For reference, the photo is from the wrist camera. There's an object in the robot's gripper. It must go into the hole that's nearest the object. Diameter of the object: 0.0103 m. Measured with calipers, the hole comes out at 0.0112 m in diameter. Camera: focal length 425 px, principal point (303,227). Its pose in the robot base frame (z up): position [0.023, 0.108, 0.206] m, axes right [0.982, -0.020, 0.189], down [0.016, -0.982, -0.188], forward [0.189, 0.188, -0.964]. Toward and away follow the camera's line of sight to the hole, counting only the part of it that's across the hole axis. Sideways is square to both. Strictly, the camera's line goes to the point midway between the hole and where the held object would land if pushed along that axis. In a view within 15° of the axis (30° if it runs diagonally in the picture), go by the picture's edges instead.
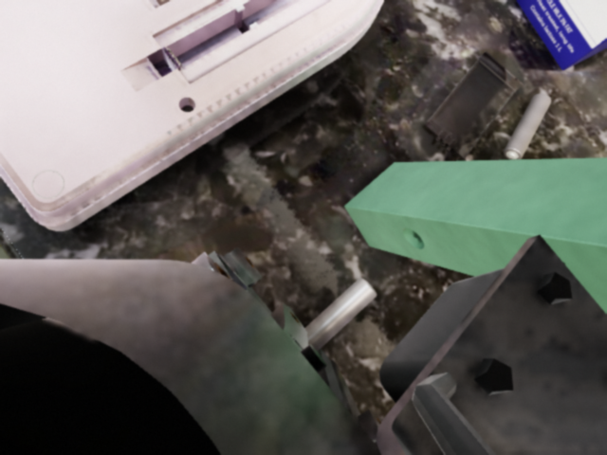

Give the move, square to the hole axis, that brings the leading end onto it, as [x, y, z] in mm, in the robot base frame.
[-2.4, 2.7, 11.2]

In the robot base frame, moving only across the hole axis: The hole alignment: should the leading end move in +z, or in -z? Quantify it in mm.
+z, 11.2 mm

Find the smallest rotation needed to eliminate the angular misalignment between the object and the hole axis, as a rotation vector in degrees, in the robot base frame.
[-6, 6, 0]

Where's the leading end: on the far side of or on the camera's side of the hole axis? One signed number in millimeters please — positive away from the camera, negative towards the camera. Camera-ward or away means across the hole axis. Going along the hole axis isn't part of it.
11.7

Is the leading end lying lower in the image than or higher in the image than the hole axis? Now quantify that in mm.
lower, 1.5 mm

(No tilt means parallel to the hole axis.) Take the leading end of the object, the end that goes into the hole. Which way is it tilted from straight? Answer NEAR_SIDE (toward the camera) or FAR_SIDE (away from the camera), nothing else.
NEAR_SIDE

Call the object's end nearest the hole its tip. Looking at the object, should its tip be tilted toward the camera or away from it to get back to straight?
away

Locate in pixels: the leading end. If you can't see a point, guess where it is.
(369,285)

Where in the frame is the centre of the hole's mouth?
(413,238)

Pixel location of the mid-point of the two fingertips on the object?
(292,356)

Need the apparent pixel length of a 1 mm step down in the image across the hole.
2.5

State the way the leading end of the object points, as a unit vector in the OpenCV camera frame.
[0.75, -0.66, 0.12]

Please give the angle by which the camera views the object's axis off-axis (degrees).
82°

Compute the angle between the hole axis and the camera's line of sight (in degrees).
65°

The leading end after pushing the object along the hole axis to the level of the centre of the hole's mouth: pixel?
(407,249)
